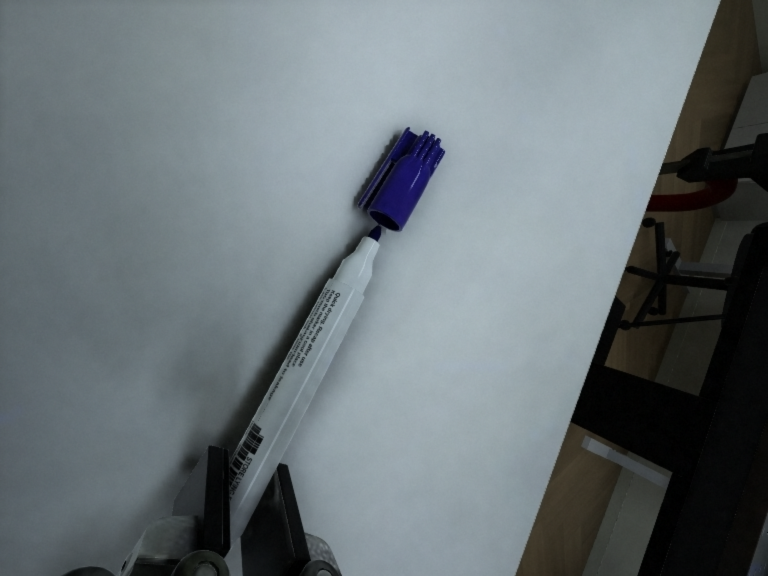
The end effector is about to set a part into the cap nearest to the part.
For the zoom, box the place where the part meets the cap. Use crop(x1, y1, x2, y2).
crop(320, 180, 420, 280)
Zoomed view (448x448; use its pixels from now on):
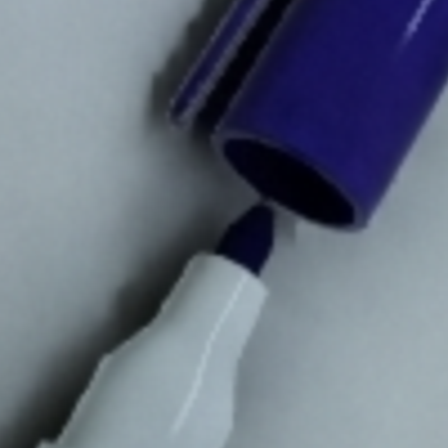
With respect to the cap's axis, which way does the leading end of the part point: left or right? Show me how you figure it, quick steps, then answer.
Leading end at (268, 205)
20 mm back along its center line: (165, 399)
If it were straight, that would be at (155, 398)
The difference has a component of 8.6 px right
At about 11.69 px/mm, that's 8.6 / 11.69 = 0.7 mm
Its rear end leans asin(0.7 / 20) = 2° that way, so its leading end points left
So: left
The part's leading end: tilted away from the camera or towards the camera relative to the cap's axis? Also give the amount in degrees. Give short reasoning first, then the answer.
If it were straight, the part would be seen about 73° from end-on
It's seen about 68° from end-on
Its rear end leans 73 - 68 = 5° towards the camera, so its leading end points away from the camera
So: away, 5 deg
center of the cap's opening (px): (289, 183)
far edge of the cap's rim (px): (277, 203)
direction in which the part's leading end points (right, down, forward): [0.44, -0.87, 0.22]
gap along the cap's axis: 2.0 mm
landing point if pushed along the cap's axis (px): (278, 186)
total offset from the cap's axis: 2.2 mm
